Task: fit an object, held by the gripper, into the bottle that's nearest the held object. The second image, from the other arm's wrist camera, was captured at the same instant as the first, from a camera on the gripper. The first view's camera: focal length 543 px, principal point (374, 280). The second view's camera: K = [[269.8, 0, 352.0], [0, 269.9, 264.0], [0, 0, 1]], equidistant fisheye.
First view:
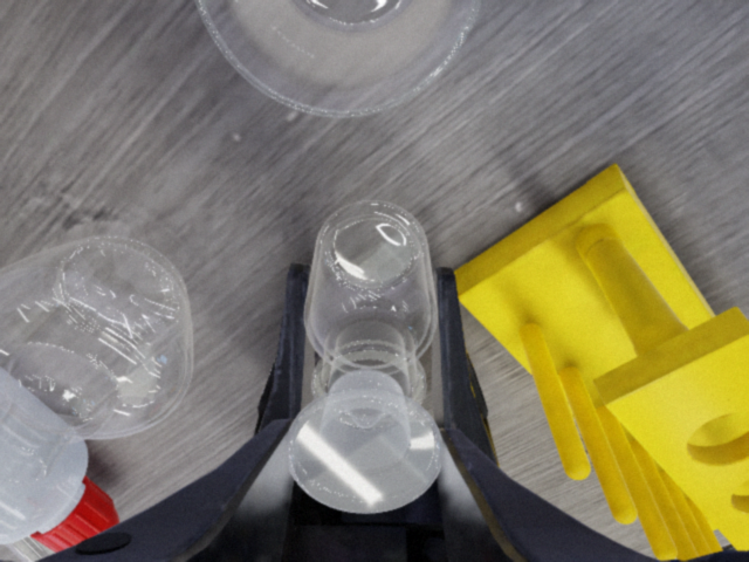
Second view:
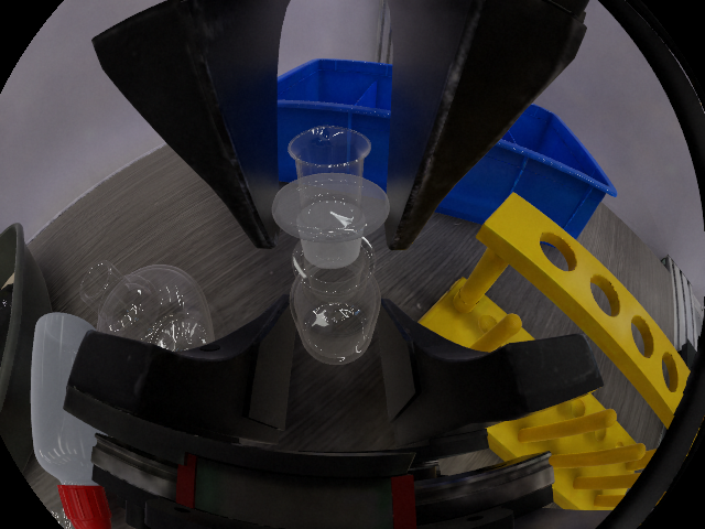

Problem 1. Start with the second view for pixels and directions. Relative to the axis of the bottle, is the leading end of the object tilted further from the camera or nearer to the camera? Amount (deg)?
9° nearer
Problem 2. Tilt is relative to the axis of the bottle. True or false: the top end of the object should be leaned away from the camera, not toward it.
False
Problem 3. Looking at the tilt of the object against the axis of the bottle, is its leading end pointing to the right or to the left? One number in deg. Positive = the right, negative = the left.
0
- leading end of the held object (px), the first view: (366, 400)
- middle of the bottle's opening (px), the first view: (368, 391)
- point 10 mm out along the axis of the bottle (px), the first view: (368, 418)
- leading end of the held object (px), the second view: (331, 248)
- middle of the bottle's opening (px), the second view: (333, 256)
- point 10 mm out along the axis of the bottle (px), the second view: (333, 239)
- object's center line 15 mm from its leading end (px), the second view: (330, 215)
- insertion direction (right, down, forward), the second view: [-0.04, 0.59, 0.81]
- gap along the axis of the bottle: 4.0 mm
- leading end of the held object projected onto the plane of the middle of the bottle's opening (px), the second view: (331, 255)
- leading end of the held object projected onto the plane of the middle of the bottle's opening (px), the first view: (366, 390)
